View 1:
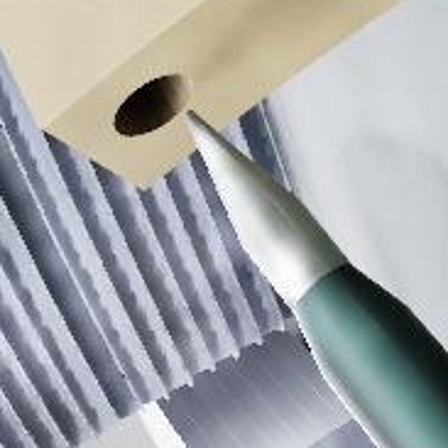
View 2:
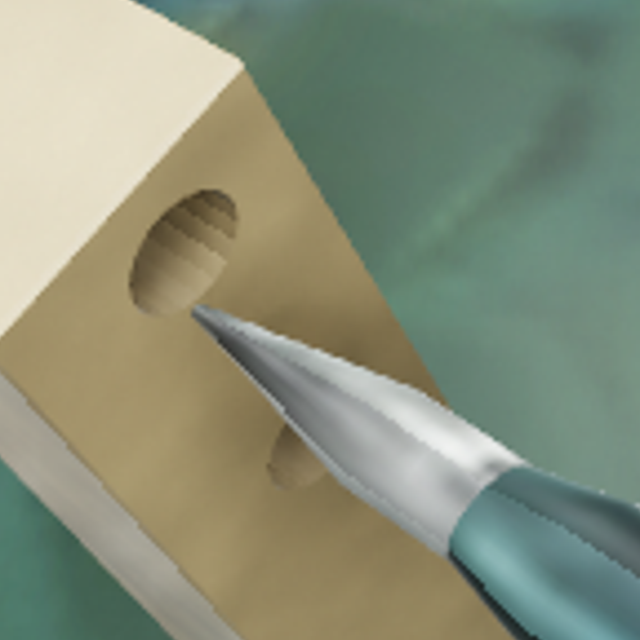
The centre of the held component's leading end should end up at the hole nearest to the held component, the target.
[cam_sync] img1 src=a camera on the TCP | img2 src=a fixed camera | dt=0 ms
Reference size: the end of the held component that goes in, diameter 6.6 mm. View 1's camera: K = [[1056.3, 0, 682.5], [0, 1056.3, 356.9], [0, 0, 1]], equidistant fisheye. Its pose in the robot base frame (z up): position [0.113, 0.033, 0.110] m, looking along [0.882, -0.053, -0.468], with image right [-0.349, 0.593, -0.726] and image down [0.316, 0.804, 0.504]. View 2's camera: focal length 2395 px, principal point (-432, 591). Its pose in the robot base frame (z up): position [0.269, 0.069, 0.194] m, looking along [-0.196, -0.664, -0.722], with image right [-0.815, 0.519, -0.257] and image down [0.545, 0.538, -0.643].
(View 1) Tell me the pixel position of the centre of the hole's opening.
(153, 105)
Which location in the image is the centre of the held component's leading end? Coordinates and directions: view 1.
(188, 113)
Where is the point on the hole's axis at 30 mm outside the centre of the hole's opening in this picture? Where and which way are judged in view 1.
(314, 367)
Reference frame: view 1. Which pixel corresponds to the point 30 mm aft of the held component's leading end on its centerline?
(376, 354)
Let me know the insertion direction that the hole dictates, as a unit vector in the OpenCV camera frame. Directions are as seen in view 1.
[-0.59, -0.80, 0.05]
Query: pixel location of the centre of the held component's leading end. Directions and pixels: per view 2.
(197, 309)
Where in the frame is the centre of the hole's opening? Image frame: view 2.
(184, 254)
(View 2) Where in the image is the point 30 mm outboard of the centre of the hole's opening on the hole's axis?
(583, 508)
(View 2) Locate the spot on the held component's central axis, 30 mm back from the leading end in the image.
(603, 594)
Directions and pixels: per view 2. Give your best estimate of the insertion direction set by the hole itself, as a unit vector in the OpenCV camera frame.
[-0.52, -0.54, 0.66]
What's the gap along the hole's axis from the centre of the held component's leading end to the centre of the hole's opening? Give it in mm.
1.9 mm
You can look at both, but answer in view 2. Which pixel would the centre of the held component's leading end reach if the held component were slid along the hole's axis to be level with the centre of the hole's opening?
(175, 295)
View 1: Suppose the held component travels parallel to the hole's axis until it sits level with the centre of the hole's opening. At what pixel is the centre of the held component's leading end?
(179, 98)
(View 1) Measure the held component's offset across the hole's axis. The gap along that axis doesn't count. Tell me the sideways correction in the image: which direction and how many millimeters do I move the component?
Left, 2.5 mm
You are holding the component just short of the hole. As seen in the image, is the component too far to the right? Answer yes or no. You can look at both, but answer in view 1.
Yes
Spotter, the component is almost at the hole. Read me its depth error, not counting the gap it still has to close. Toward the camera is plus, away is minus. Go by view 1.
-1.5 mm
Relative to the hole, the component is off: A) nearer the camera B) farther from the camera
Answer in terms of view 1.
B
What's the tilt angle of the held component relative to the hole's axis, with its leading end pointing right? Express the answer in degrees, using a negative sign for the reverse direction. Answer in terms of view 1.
-5
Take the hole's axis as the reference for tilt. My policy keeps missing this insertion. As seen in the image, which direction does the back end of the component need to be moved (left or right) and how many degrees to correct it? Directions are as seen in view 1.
Left, 5 degrees
